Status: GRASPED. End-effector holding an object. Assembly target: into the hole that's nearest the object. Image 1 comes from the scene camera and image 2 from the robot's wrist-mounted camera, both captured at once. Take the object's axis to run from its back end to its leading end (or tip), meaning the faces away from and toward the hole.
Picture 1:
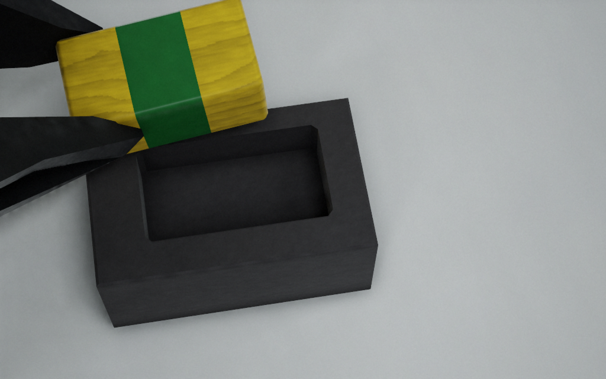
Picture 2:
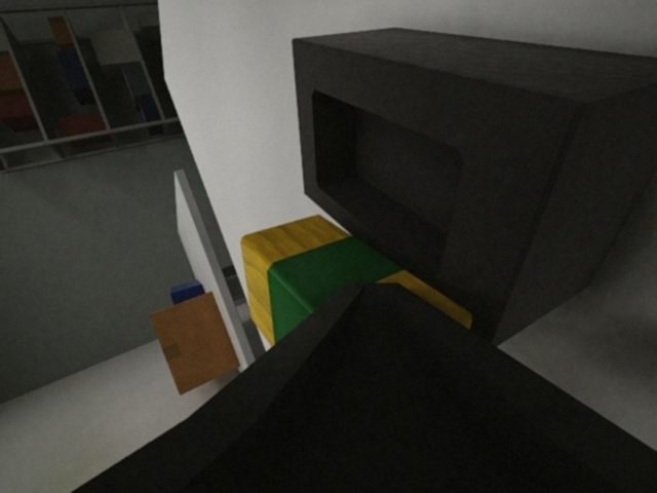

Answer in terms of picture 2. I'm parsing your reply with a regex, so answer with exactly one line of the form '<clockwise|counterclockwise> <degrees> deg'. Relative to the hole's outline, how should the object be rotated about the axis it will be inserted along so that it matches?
clockwise 5 deg

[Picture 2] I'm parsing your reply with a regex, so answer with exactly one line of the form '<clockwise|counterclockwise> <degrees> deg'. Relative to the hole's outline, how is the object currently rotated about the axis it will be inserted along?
counterclockwise 5 deg

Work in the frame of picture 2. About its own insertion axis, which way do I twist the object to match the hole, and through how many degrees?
Clockwise, through 5 degrees.

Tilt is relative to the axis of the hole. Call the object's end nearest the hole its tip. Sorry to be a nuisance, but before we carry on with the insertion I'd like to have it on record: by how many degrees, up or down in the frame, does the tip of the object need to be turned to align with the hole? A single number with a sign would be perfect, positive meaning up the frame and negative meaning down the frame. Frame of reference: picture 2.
+2°

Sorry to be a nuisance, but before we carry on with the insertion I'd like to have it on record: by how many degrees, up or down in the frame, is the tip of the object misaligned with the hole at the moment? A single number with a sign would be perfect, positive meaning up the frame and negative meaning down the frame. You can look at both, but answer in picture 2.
-2°

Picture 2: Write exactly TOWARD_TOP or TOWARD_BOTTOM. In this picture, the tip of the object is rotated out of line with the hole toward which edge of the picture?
TOWARD_BOTTOM

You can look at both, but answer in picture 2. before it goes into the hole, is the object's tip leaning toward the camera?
no

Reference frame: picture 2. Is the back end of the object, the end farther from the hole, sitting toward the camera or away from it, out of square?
Toward the camera

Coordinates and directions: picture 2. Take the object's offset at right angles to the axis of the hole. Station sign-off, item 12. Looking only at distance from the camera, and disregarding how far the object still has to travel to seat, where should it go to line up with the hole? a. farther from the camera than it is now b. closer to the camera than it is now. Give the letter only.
b

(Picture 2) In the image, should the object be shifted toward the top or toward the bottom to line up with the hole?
Toward the top
